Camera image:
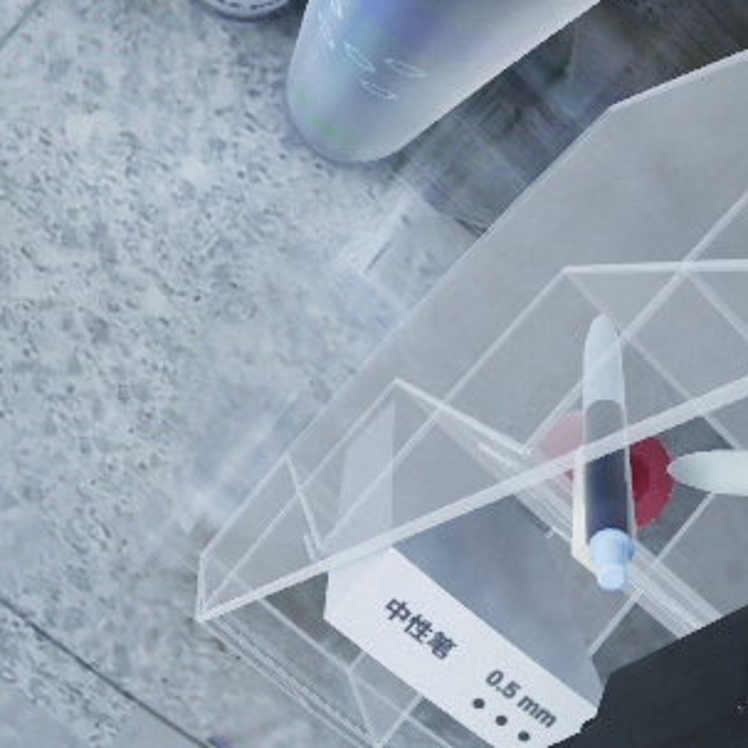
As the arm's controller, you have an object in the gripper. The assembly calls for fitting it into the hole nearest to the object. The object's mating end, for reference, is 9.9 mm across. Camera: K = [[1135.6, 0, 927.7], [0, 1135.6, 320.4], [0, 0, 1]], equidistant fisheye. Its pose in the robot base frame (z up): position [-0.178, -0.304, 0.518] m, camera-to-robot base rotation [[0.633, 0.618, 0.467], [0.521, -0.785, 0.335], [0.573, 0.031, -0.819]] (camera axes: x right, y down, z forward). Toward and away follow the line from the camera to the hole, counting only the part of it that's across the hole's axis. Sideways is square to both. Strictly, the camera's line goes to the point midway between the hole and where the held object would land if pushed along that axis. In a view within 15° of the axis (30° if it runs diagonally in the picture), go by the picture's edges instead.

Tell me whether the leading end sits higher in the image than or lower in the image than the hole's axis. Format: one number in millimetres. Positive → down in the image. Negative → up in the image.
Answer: -7.5

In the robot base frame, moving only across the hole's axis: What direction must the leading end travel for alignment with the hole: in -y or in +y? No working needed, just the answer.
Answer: -y

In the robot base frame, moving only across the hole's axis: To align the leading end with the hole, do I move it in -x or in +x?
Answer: -x

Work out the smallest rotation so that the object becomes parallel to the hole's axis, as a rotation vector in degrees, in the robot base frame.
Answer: [7, 2, 0]

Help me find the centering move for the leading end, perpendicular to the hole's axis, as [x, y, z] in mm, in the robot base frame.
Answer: [-4.7, -8.8, 0.0]

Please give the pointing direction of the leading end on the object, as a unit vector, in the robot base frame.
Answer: [0.04, -0.13, -0.99]

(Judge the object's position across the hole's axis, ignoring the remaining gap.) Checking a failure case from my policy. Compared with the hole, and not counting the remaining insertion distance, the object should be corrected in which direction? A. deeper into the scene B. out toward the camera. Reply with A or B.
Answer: B

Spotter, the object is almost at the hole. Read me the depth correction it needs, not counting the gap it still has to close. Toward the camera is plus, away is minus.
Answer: +6.7 mm

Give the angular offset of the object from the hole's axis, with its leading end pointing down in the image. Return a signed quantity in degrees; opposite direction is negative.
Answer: +8

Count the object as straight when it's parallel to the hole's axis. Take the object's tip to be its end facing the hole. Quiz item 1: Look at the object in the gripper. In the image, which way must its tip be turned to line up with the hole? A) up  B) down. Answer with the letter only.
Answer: A

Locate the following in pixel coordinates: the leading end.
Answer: [671, 468]

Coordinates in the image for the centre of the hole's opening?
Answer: [625, 479]

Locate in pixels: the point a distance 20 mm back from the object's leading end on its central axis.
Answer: [704, 470]

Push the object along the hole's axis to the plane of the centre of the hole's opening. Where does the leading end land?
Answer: [656, 462]

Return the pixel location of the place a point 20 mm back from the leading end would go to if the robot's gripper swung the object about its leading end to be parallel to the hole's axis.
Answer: [701, 480]
